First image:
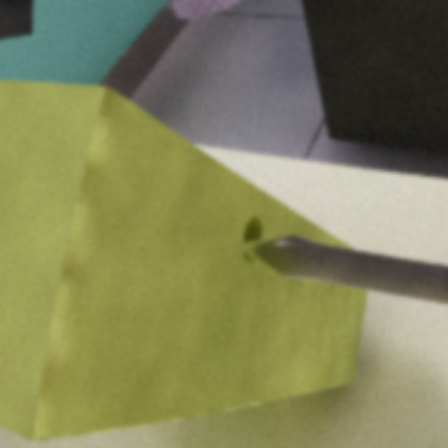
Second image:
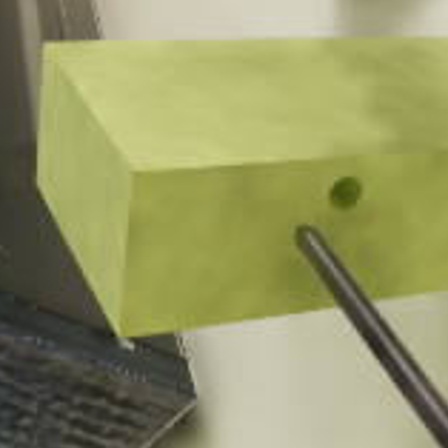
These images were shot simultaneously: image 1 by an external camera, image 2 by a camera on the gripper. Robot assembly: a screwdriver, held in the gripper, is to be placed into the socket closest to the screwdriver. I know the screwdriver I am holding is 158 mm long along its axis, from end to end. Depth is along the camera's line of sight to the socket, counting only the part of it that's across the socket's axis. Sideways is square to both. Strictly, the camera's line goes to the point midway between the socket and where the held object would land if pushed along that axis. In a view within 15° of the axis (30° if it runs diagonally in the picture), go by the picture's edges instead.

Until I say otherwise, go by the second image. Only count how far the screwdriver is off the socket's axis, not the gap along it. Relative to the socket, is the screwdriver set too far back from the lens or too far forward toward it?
Too far forward toward the lens, 6.1 mm.

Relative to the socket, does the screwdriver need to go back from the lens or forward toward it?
Back from the lens, 6.1 mm.

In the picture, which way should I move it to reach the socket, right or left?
right

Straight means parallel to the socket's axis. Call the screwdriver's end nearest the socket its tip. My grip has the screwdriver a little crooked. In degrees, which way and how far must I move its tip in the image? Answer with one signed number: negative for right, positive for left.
4°

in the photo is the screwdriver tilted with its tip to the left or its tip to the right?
right

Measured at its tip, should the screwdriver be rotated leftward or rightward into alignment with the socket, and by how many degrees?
Leftward, 4°
